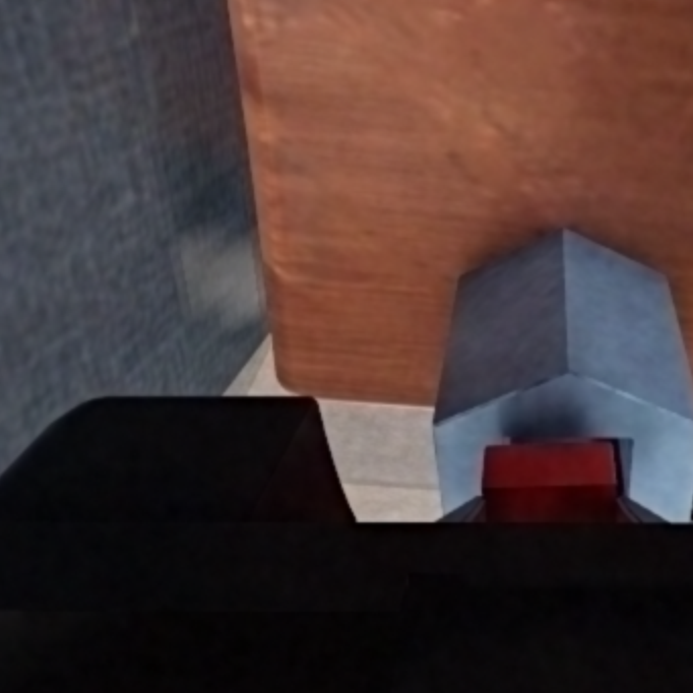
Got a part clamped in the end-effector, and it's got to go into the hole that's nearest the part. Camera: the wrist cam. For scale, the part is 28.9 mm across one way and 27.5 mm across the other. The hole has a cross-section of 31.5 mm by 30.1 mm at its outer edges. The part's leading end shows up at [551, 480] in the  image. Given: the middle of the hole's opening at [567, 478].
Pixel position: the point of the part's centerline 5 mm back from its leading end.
[551, 502]
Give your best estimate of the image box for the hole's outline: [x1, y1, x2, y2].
[501, 437, 633, 516]
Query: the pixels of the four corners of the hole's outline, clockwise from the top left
[501, 437], [633, 437], [627, 516], [505, 515]
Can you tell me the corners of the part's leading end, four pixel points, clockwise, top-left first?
[484, 443], [612, 439], [613, 515], [495, 518]
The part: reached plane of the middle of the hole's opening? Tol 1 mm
No
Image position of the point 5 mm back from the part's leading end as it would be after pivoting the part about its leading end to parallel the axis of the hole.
[551, 502]
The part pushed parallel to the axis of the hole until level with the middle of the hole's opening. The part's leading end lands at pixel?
[551, 457]
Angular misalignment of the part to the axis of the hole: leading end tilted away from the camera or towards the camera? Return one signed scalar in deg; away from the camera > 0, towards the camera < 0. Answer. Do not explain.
0
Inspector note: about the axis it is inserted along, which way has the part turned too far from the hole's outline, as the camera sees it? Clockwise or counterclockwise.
counterclockwise
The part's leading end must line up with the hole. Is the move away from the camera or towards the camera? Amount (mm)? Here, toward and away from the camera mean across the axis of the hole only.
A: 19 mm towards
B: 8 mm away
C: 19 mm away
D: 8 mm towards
B
